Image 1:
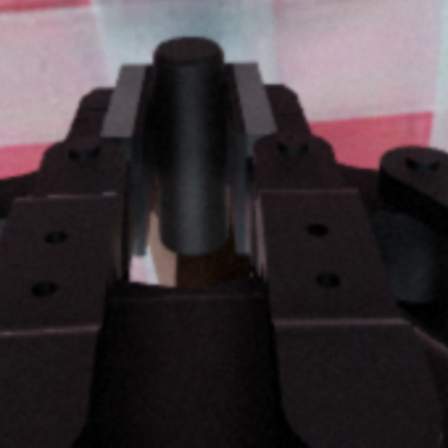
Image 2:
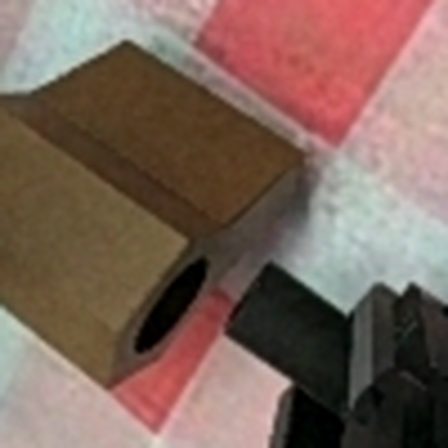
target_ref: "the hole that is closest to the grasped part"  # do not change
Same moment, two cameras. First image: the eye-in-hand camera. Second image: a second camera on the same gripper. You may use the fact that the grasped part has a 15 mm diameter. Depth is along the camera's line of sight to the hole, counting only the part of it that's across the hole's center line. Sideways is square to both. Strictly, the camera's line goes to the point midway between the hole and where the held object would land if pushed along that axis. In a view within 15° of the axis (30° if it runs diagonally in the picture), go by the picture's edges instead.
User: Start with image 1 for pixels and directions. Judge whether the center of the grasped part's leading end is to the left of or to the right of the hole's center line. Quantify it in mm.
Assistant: left, 10.0 mm
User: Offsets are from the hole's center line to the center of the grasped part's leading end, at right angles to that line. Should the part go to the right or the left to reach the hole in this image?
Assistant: The right
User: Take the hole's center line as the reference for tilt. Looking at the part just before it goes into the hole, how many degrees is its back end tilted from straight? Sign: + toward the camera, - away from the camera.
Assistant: -14°
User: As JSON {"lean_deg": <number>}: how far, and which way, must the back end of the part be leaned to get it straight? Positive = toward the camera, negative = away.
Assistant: {"lean_deg": 14}
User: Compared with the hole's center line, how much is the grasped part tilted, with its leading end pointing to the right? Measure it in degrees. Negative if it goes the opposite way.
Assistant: -8
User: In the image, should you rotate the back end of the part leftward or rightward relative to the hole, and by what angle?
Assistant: Leftward, 8°
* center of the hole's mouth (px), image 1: [245, 259]
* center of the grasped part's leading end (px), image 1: [193, 233]
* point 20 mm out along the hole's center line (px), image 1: [235, 197]
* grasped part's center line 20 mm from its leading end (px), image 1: [191, 150]
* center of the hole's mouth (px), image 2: [172, 306]
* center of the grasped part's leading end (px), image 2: [246, 295]
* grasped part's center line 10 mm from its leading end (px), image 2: [294, 330]
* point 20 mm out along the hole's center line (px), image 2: [264, 373]
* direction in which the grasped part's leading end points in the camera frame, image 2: [-0.82, -0.58, 0.01]
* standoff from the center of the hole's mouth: 10.7 mm
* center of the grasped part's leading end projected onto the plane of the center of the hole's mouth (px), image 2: [196, 260]
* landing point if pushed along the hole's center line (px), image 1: [200, 265]
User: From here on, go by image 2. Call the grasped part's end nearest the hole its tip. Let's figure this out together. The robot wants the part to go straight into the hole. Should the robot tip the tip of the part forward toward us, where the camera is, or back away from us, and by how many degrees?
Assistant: Back away from us, 16 degrees.
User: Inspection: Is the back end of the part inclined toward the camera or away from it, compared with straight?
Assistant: The back end is inclined 16° away from the camera.
